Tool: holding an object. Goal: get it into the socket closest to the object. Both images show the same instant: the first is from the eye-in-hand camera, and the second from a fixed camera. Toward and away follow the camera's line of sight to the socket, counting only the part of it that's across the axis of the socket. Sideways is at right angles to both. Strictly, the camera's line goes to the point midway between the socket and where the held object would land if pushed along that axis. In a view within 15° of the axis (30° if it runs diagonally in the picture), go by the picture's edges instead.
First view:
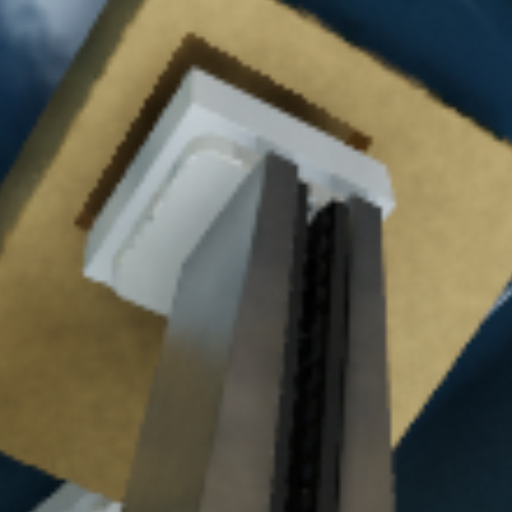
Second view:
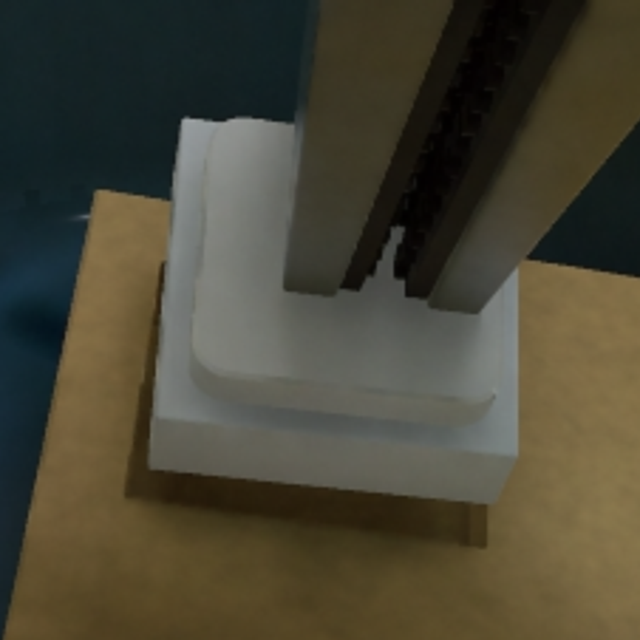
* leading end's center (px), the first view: (234, 199)
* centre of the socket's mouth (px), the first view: (224, 181)
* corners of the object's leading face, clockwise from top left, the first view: (192, 66), (387, 164), (270, 315), (87, 233)
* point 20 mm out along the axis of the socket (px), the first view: (250, 230)
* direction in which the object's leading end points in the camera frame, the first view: [0.01, -0.57, 0.82]
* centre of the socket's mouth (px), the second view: (316, 398)
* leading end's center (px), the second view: (330, 338)
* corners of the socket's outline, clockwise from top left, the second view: (160, 260), (486, 312), (487, 549), (122, 497)
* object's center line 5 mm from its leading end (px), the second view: (338, 309)
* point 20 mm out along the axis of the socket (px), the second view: (351, 234)
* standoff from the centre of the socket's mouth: 7.8 mm
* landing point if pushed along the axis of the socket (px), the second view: (317, 399)
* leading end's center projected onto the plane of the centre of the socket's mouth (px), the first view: (225, 182)

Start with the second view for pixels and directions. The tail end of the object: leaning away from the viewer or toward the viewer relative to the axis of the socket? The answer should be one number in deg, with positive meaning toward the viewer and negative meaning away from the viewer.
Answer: +17

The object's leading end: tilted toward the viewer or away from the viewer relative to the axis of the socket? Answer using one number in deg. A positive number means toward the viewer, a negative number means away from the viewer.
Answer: -17

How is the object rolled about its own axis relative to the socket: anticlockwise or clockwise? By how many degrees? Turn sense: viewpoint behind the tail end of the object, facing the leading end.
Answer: 3° anticlockwise

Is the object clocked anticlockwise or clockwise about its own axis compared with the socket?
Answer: anticlockwise

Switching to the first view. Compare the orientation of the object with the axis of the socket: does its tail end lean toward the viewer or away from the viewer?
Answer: away
